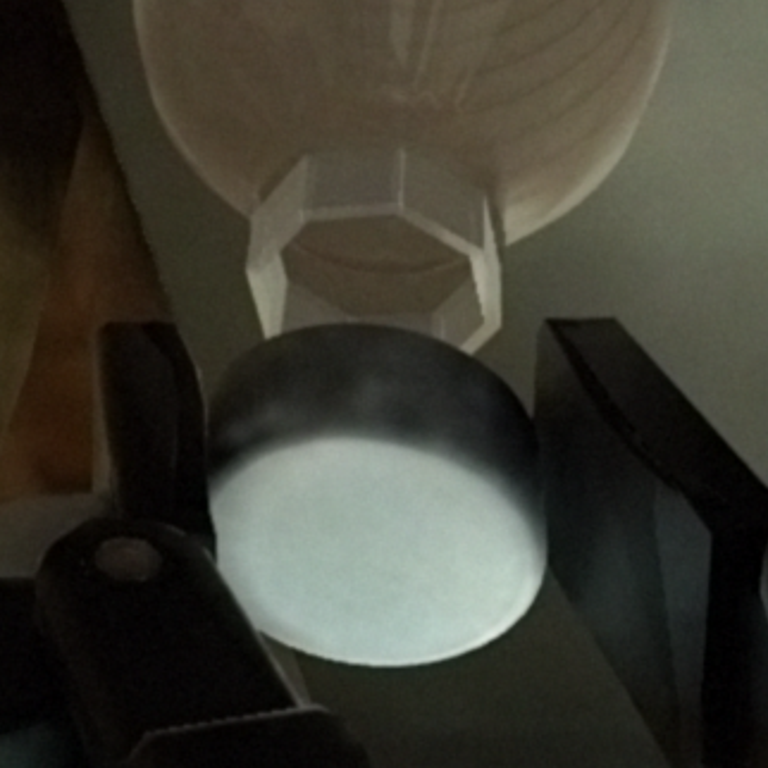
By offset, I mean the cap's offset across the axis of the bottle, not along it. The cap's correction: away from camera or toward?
Toward the camera.
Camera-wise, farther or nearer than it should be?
Farther
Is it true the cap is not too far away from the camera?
No
